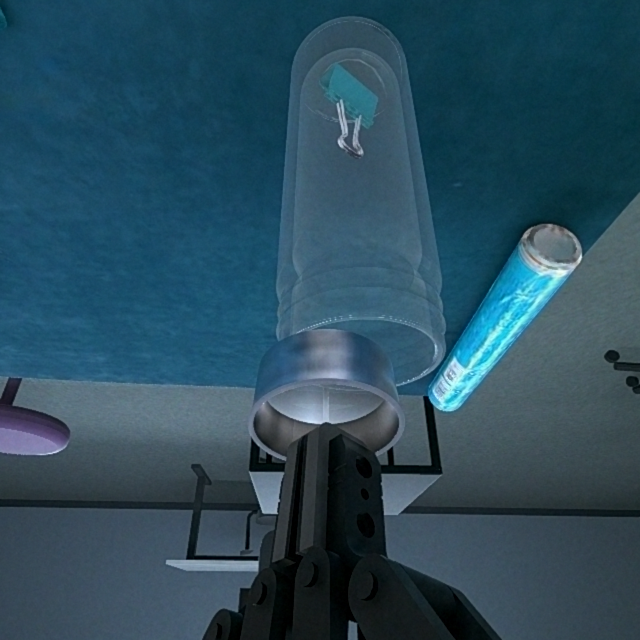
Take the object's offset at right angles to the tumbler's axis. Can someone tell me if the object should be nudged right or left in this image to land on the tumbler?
It should be nudged right.
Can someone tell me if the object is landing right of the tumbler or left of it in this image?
It's landing left of it.
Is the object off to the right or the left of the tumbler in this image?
The left
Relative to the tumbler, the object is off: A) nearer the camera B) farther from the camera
A
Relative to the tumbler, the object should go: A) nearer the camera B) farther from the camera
B
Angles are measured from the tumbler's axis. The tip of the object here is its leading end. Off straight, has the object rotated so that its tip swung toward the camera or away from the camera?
Away from the camera
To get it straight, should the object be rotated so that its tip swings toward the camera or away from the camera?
Toward the camera
